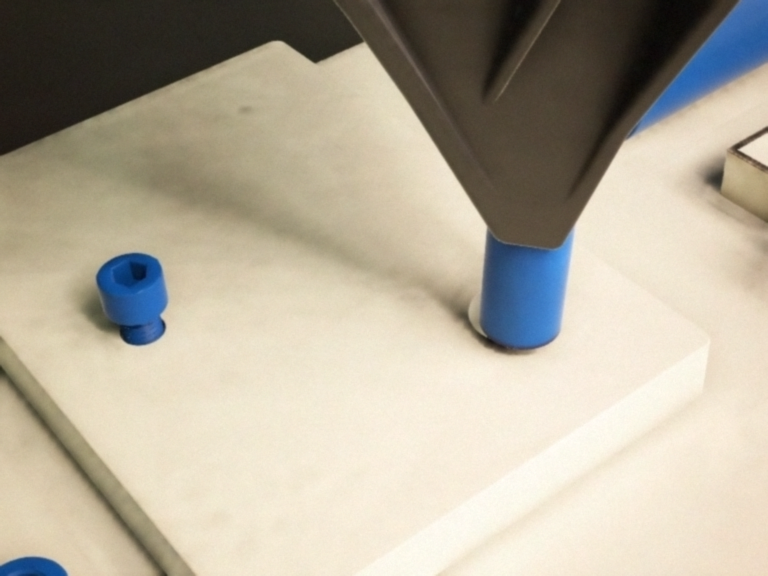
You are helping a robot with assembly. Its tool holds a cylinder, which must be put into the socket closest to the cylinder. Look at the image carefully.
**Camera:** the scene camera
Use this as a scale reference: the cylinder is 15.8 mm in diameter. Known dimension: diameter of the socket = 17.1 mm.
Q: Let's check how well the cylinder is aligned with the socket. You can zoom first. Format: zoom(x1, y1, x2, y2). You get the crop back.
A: zoom(420, 180, 630, 390)
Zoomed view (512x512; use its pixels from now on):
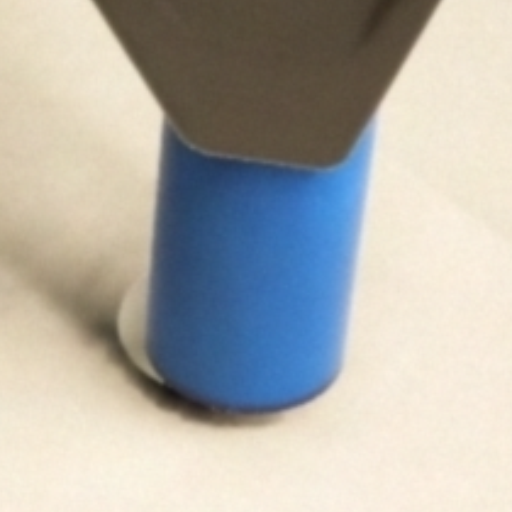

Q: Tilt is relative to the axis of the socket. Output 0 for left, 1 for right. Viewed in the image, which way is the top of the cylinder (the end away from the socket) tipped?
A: 1

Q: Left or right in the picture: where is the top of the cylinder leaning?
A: Right

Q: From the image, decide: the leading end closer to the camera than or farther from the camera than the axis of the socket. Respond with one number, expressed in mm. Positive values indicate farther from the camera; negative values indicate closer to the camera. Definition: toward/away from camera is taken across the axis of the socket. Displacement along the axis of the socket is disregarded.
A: -5.8

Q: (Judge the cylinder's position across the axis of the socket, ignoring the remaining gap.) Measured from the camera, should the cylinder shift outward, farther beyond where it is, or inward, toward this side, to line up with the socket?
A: Outward

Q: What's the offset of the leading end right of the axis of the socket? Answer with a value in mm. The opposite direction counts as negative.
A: 1.4

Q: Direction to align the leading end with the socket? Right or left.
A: Left

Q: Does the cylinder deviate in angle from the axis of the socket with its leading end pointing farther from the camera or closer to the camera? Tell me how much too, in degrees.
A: 0°

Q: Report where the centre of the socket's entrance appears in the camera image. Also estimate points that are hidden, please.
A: [226, 322]

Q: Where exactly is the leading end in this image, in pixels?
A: [243, 349]

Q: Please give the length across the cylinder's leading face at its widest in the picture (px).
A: 201 px

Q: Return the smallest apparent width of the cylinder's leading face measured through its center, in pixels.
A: 134 px

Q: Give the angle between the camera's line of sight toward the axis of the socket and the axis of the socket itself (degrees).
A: 48°

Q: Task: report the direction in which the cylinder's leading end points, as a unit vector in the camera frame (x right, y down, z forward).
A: [-0.02, 0.75, 0.66]

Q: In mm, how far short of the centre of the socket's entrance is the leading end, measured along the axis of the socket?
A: 2.4 mm

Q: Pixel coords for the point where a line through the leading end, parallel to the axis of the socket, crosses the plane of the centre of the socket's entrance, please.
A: [243, 371]
